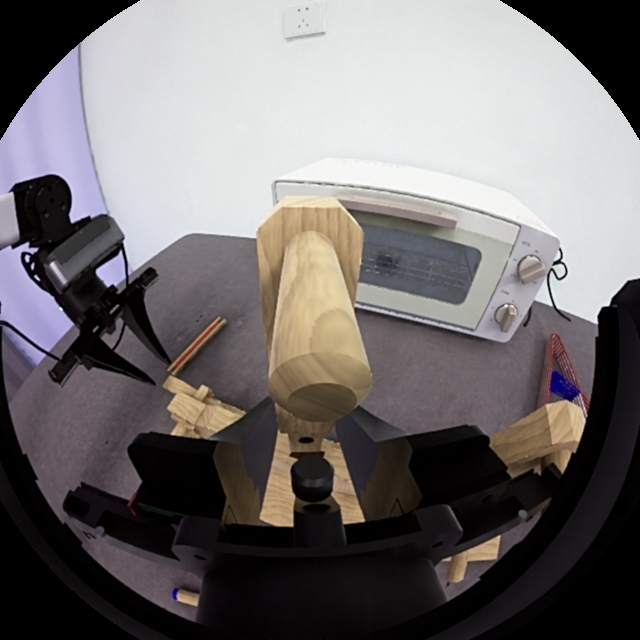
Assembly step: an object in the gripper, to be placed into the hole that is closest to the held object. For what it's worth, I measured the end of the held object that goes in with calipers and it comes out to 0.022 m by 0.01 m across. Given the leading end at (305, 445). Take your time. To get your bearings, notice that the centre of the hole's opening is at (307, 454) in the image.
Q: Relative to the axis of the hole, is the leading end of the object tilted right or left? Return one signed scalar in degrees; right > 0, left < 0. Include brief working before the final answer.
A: Leading end at (305, 445)
50 mm back along its center line: (306, 407)
If it were straight, that would be at (300, 417)
The difference has a component of 7.8 px right
At about 1.89 px/mm, that's 7.8 / 1.89 = 4.1 mm
Its upper end leans asin(4.1 / 50) = 5° that way, so its leading end points left
Answer: -5

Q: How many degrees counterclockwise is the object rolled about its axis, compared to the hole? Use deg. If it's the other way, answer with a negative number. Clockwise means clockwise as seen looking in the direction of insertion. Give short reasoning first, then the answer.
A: Across its leading end, its midline runs from (289, 446) to (321, 445)
Matched to the hole, that would run from (291, 440) to (321, 450)
So it's rolled about 22° counterclockwise
Answer: 22

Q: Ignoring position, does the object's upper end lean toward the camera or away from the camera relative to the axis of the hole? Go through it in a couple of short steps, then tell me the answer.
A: Leading end at (305, 445)
50 mm back along its center line: (306, 407)
If it were straight, that would be at (300, 417)
The difference has a component of 9.6 px away from the camera
At about 1.68 px/mm, that's 9.6 / 1.68 = 5.7 mm
Its upper end leans asin(5.7 / 50) = 7° that way, so its leading end points toward the camera
Answer: Away

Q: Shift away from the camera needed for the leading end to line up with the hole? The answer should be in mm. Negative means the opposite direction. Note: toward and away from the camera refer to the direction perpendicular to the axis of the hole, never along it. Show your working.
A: Leading end at (305, 445), hole at (307, 454)
Gap along the axis ≈ 12.5 mm
Pushed straight in, it lands at (306, 450)
Its miss has a component of 3.4 px away from the camera
Scale that way ≈ 1.26 px/mm
Offset = 3.4 / 1.26 = 2.7 mm
Answer: -2.7
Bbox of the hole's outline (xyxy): [289, 442, 324, 465]
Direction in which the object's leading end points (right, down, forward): [-0.05, 0.80, 0.60]
